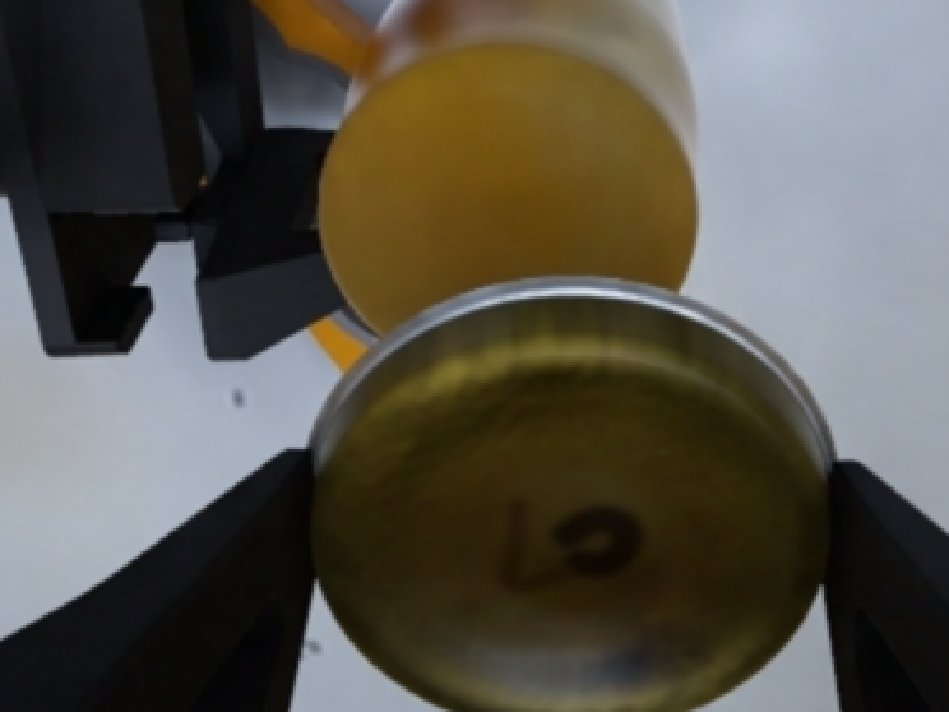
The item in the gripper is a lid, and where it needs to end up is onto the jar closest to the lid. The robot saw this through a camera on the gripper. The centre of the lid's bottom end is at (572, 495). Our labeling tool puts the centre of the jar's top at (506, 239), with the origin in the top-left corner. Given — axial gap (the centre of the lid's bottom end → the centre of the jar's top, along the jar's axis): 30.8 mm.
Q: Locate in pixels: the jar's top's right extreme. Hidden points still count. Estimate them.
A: (686, 255)
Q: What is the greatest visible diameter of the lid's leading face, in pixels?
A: 524 px
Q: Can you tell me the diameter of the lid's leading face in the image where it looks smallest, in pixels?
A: 412 px
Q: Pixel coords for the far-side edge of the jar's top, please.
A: (495, 385)
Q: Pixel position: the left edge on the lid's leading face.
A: (308, 476)
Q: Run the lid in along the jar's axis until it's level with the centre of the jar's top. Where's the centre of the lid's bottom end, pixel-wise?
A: (578, 333)
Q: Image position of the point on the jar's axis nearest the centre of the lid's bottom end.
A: (482, 386)
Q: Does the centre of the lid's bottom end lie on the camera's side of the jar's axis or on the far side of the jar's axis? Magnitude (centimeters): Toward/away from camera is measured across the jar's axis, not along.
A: Far side, 1.4 cm
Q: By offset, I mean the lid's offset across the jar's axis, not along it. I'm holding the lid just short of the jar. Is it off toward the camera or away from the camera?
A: It's off away from the camera.
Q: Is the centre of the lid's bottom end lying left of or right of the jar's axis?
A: Right
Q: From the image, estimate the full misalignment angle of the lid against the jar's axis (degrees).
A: 2 deg
